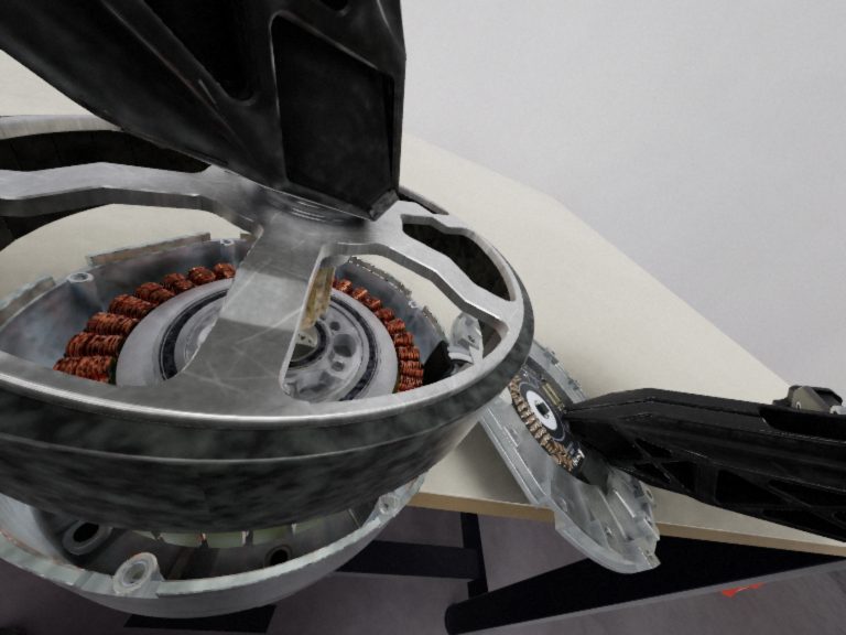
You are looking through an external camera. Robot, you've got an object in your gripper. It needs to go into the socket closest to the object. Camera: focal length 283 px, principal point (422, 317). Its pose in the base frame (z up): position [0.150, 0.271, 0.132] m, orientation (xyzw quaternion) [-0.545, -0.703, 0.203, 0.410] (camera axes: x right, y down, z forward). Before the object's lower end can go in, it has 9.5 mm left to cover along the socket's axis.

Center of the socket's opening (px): (286, 336)

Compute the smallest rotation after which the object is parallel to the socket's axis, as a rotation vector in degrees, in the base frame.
[-1, 1, 0]

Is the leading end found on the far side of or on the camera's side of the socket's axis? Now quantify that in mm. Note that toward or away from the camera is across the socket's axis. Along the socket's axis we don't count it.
3.7 mm to the camera's side

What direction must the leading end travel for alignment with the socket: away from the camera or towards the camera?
Away
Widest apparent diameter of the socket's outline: 66 px
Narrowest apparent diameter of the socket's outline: 43 px

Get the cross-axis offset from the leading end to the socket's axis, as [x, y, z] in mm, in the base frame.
[-2.6, -3.9, 0.0]
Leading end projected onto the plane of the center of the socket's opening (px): (297, 348)

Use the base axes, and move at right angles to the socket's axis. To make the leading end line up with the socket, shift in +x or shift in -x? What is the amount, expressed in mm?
2.6 mm -x
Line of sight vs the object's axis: 47.9 degrees
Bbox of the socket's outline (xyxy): [251, 316, 317, 359]
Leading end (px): (301, 320)
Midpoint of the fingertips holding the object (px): (359, 189)
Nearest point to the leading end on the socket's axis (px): (289, 308)
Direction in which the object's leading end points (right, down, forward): [-0.33, 0.74, 0.58]
